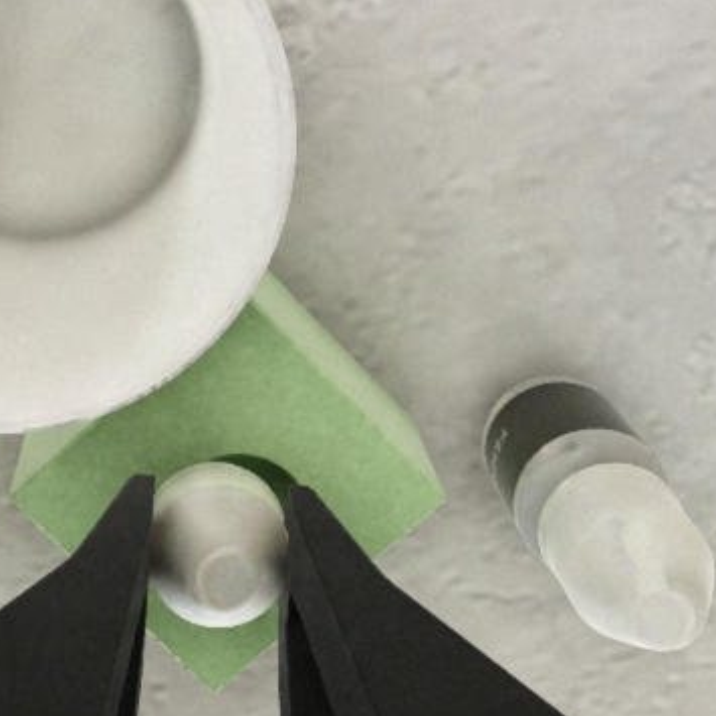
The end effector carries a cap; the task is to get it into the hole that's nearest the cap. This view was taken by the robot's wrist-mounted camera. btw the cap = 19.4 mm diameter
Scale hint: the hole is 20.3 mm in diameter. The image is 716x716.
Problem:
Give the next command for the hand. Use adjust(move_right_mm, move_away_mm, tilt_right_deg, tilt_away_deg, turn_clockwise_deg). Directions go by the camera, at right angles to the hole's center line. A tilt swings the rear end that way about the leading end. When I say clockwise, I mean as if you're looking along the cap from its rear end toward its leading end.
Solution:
adjust(3.3, 0.4, -1, 13, 0)
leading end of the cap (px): [214, 531]
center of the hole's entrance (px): [238, 521]
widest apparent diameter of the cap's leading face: 141 px
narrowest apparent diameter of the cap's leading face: 139 px
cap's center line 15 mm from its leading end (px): [218, 556]
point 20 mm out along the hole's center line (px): [244, 588]
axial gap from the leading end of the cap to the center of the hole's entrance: 4 mm
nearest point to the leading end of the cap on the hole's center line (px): [239, 533]
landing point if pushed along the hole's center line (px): [214, 520]
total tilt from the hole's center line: 13 degrees
